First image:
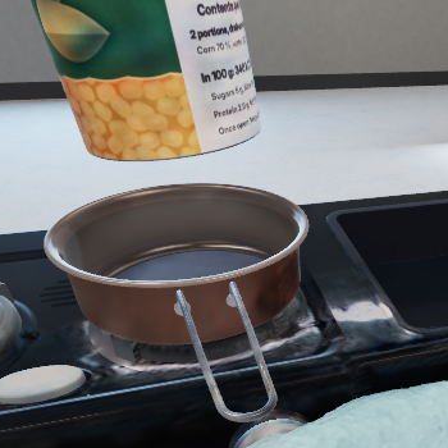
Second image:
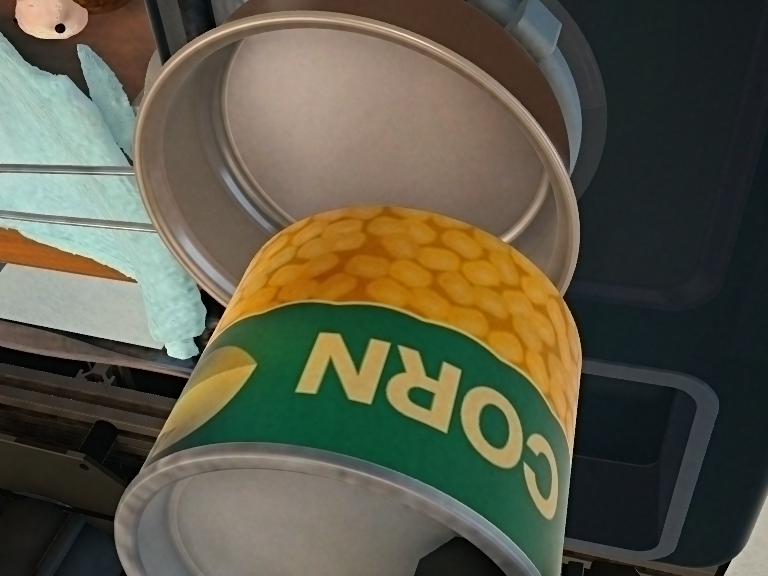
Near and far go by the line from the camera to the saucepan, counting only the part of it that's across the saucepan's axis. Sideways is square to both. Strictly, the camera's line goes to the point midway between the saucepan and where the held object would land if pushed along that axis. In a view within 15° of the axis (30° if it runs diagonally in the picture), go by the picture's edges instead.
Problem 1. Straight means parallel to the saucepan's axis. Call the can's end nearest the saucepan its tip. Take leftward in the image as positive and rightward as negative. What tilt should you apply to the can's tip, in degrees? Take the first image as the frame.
4°

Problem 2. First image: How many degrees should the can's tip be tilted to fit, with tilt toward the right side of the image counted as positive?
-4°

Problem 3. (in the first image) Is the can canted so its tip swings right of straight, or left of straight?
Right

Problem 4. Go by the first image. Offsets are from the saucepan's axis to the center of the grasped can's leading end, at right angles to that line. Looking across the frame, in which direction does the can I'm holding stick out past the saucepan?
To the right.

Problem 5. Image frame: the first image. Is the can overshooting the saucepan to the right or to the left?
right

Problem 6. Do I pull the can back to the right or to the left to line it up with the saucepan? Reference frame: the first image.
left

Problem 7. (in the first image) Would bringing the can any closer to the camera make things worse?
No

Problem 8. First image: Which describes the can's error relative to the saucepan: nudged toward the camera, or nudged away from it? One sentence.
It's nudged away from the camera.

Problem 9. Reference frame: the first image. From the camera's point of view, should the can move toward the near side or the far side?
Toward the near side.

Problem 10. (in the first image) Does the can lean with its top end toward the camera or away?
away

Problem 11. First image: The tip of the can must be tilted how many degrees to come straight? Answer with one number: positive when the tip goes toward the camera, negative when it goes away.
-2°
